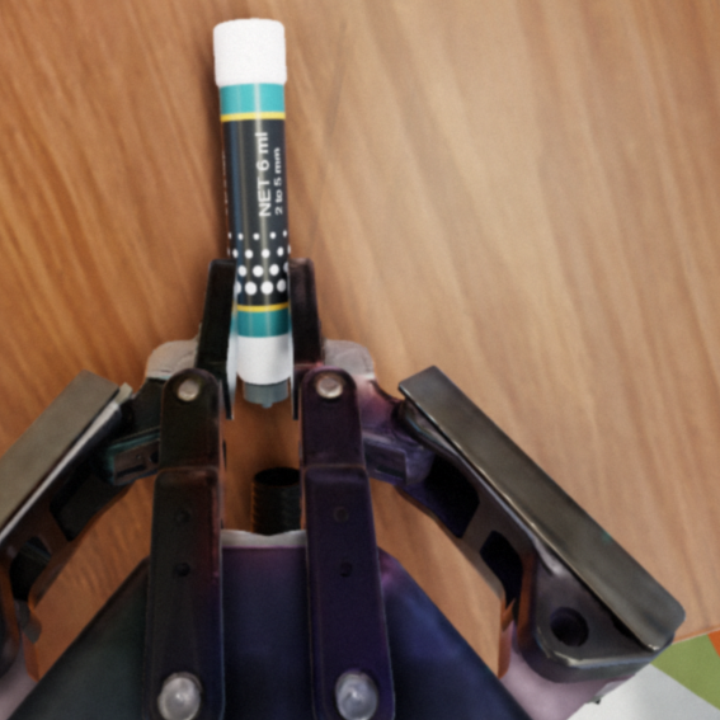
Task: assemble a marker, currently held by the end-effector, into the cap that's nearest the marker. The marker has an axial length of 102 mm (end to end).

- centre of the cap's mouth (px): [278, 476]
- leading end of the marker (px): [266, 407]
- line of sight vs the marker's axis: 68 deg
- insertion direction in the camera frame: [0.05, 0.99, 0.09]
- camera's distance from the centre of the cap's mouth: 19.4 cm
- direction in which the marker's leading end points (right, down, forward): [0.05, 0.98, 0.19]
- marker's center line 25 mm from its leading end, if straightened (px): [262, 320]
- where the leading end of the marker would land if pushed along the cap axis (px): [270, 476]

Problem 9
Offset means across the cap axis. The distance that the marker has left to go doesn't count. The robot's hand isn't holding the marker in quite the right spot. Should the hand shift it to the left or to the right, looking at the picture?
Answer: It should shift it to the right.

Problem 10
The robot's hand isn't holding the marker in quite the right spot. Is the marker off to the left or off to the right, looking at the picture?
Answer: It's off to the left.

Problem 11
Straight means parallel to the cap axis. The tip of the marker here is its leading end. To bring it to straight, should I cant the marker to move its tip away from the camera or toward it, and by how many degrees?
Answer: Tip toward the camera, 6°
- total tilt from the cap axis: 6 deg
